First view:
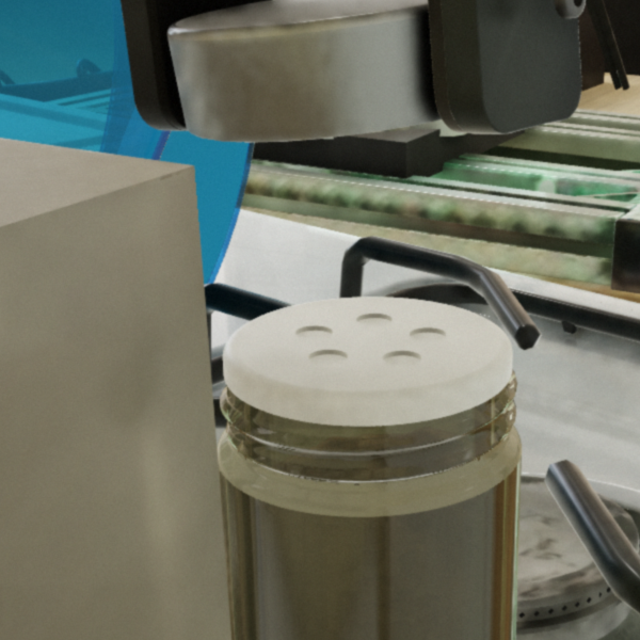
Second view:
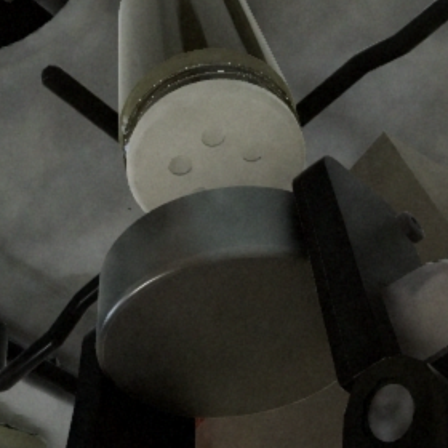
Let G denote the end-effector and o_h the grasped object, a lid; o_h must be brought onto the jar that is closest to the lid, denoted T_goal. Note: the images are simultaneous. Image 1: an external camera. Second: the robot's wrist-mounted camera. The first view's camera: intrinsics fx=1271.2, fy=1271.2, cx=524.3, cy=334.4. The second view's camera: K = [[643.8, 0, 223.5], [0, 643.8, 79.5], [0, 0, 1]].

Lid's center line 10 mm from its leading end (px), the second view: (237, 328)
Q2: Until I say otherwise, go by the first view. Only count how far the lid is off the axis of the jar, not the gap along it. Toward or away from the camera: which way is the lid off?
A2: Away from the camera
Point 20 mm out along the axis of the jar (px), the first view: (367, 196)
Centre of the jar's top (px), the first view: (369, 339)
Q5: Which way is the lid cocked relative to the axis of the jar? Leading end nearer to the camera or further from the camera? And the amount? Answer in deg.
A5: Nearer, 1°
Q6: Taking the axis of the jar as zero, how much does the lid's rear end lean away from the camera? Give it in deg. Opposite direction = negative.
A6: +1
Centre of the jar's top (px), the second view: (218, 168)
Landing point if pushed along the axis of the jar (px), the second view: (207, 171)
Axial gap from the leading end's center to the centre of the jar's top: 31.8 mm
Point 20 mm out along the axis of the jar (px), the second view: (232, 228)
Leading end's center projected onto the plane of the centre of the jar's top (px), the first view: (363, 333)
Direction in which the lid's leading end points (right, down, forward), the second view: [-0.11, -0.57, 0.81]
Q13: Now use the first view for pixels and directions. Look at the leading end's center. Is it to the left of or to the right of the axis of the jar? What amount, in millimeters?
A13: Left, 0.8 mm
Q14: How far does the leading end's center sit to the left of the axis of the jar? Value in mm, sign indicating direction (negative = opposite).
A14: +0.8
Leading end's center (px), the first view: (360, 104)
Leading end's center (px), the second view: (230, 277)
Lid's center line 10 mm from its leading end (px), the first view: (348, 26)
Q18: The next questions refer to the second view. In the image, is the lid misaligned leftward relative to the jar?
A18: Yes
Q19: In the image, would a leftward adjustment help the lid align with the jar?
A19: No
